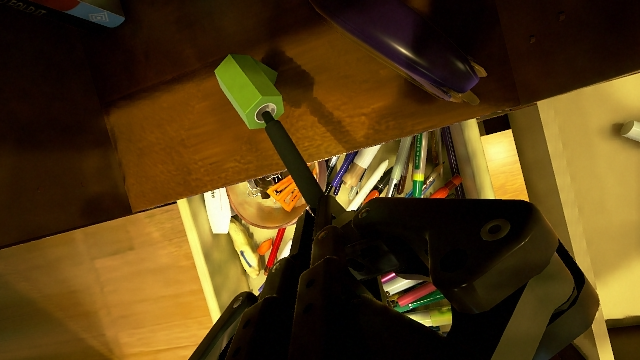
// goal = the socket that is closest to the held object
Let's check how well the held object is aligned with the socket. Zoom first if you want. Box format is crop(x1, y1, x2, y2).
crop(210, 70, 310, 170)
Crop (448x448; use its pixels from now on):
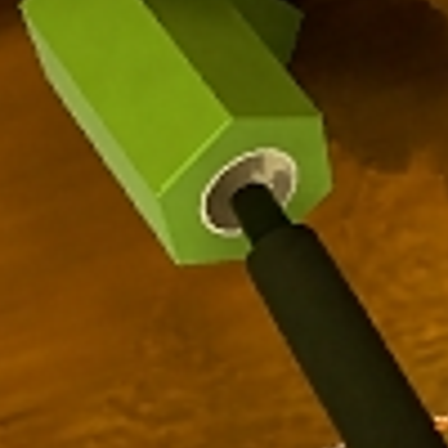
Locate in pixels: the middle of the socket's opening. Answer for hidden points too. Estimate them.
[249, 193]
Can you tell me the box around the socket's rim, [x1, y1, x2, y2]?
[205, 153, 293, 231]
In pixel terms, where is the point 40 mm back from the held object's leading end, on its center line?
[387, 430]
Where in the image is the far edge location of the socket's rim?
[268, 217]
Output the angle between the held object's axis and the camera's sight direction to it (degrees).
52.3°
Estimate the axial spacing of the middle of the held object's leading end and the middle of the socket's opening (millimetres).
0.5 mm
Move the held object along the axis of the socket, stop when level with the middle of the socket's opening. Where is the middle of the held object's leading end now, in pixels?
[247, 194]
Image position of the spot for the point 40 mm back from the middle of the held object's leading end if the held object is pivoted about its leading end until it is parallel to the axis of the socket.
[410, 413]
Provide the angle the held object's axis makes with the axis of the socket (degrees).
5.0°
